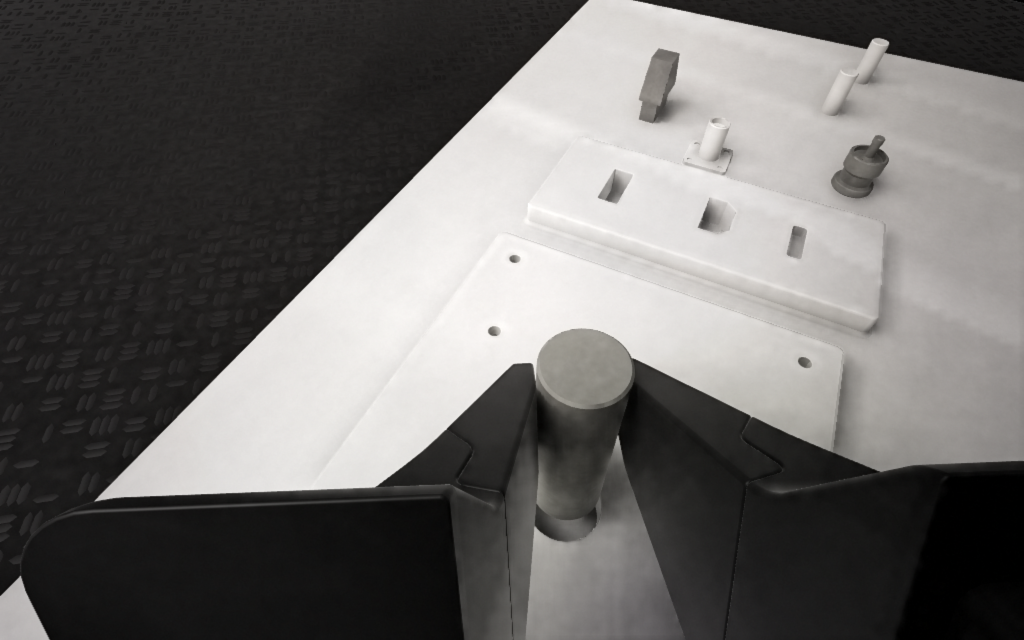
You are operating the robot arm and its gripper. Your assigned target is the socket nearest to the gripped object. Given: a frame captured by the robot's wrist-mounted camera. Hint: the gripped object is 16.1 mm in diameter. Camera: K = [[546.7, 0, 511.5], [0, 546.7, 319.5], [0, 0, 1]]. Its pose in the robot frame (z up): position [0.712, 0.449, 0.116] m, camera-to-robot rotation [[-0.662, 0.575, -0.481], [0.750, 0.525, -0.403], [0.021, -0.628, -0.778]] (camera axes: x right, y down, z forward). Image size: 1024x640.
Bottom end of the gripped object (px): x=565, y=486
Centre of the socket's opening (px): x=564, y=502
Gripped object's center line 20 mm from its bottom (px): x=572, y=447
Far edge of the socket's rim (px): x=572, y=469
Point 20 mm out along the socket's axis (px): x=573, y=466
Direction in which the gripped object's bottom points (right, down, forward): [0.01, 0.64, 0.77]
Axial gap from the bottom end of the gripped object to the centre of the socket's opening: 1 mm
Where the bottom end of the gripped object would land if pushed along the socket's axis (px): x=564, y=488
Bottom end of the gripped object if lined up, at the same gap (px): x=564, y=500
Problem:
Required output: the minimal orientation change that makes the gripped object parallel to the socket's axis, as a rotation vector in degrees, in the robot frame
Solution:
[-2, -1, 0]
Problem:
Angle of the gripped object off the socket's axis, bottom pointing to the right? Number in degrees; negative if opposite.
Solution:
1.8
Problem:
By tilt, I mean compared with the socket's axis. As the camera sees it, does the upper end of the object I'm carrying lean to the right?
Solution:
No
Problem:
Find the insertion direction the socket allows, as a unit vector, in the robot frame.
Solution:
[0.00, 0.00, -1.00]
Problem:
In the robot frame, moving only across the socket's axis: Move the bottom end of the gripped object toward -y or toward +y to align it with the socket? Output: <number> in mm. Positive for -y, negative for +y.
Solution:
-2
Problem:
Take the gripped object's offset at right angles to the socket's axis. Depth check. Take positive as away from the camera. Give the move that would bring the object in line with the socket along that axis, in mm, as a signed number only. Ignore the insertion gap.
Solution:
-3
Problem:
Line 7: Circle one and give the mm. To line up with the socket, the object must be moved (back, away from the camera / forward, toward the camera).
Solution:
Forward, toward the camera, 3 mm
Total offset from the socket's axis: 3 mm
